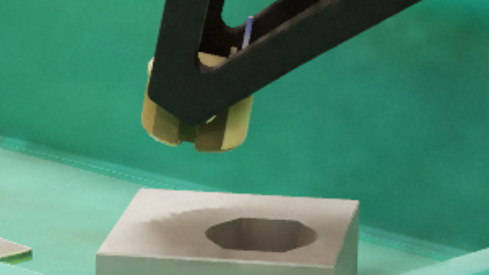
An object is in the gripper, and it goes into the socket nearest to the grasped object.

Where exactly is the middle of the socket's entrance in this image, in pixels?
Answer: (261, 234)

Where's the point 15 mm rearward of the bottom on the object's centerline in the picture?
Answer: (201, 81)

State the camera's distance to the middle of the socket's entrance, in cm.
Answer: 72.0 cm

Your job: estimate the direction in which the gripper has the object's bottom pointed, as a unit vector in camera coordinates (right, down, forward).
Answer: [-0.16, 0.92, 0.35]

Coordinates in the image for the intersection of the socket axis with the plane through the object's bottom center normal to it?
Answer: (263, 142)

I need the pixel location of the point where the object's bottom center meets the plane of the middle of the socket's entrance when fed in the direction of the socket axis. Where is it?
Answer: (190, 228)

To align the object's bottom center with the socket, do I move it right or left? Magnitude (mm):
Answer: Right, 17.9 mm

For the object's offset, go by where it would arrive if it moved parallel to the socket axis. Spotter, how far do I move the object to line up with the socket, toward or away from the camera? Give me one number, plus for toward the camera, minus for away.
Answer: +4.1 mm

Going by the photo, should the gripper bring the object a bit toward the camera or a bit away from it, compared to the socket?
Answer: A bit toward the camera, 4.1 mm.

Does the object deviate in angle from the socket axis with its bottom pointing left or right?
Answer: Left

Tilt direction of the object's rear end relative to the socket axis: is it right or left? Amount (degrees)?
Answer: Right, 9°

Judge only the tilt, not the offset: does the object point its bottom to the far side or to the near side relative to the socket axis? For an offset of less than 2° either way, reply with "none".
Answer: Far side

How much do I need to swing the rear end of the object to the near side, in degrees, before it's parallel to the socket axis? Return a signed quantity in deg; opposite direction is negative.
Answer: -5
